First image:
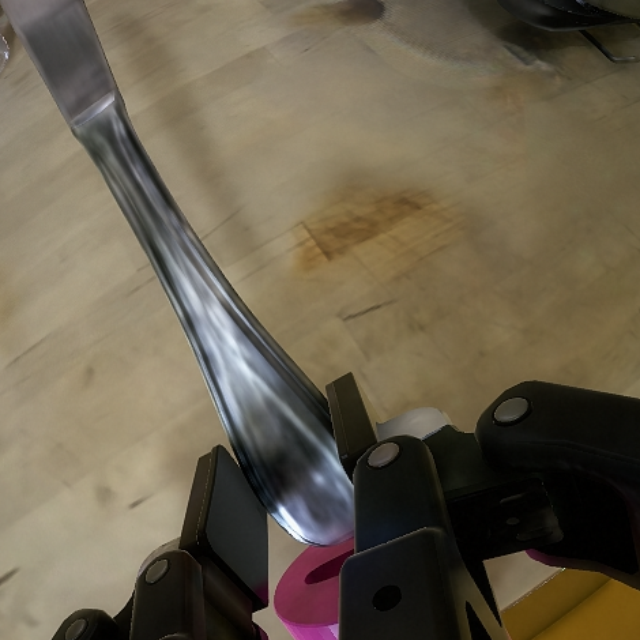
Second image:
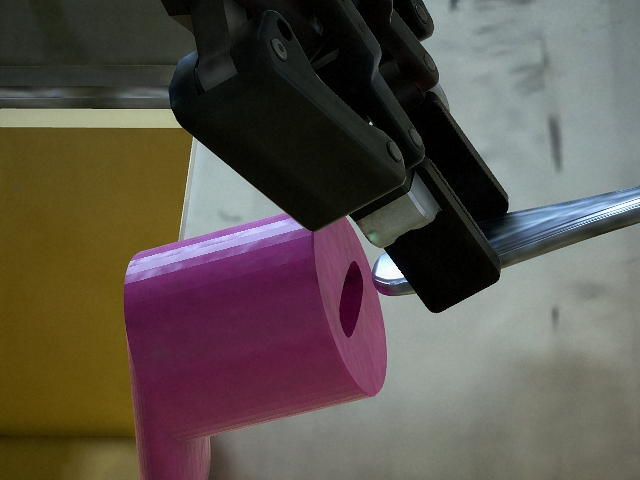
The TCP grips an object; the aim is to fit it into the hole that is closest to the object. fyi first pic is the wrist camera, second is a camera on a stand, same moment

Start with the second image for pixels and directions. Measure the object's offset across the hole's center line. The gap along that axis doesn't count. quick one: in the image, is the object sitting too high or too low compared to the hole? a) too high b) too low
a
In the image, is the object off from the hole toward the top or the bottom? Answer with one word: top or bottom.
top
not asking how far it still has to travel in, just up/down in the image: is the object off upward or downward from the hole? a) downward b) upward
b
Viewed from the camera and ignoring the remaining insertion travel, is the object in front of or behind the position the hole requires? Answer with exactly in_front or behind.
in_front
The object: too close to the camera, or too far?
Too close
